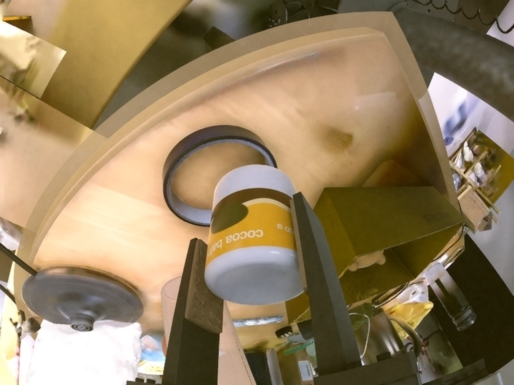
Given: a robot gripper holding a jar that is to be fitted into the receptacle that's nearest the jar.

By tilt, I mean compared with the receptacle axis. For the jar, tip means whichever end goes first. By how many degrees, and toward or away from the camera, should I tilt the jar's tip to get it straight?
4 degrees, toward the camera.
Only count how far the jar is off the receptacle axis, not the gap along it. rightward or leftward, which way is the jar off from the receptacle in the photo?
rightward
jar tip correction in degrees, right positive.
-15
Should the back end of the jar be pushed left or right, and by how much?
Right, 15°
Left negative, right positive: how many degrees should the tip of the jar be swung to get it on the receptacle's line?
-15°
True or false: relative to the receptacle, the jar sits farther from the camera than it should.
False
